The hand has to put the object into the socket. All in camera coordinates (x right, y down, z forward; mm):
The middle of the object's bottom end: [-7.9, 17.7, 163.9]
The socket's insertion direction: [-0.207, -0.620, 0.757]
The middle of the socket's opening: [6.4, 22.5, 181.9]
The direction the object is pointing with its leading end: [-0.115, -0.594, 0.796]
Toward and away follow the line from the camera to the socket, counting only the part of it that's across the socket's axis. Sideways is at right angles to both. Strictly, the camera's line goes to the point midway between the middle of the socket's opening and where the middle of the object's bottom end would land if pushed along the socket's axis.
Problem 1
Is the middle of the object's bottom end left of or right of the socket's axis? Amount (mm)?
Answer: 13.1 mm left
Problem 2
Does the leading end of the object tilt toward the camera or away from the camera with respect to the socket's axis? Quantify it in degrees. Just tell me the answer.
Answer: 3.6° away
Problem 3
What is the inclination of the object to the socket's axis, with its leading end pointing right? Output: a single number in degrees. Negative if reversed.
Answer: 4.7
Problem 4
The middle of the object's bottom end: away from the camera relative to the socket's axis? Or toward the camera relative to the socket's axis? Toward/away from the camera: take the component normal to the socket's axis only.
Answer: toward
